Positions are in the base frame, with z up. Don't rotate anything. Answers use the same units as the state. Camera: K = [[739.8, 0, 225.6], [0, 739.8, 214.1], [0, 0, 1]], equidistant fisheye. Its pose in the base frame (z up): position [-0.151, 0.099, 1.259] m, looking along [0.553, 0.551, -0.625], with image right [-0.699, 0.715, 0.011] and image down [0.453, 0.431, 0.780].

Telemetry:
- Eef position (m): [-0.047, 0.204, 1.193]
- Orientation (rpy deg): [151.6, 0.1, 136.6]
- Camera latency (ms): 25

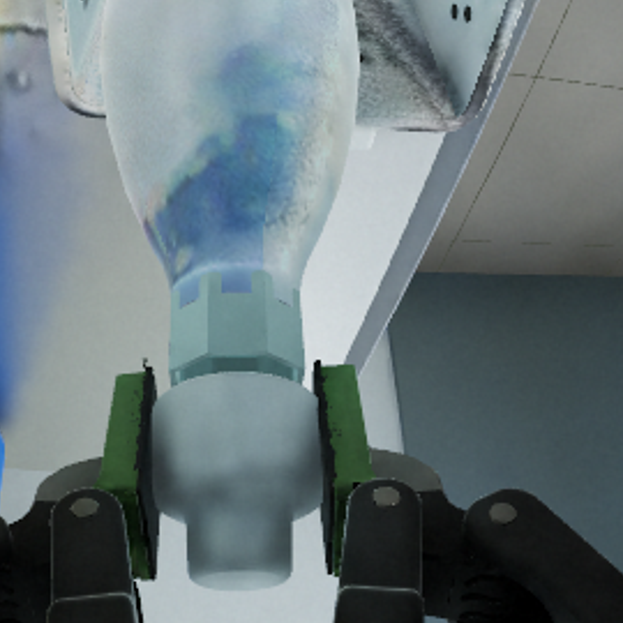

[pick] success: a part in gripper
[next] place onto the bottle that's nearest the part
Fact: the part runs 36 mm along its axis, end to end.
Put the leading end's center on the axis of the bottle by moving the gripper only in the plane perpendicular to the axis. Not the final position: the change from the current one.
[-0.001, -0.001, 0.000]
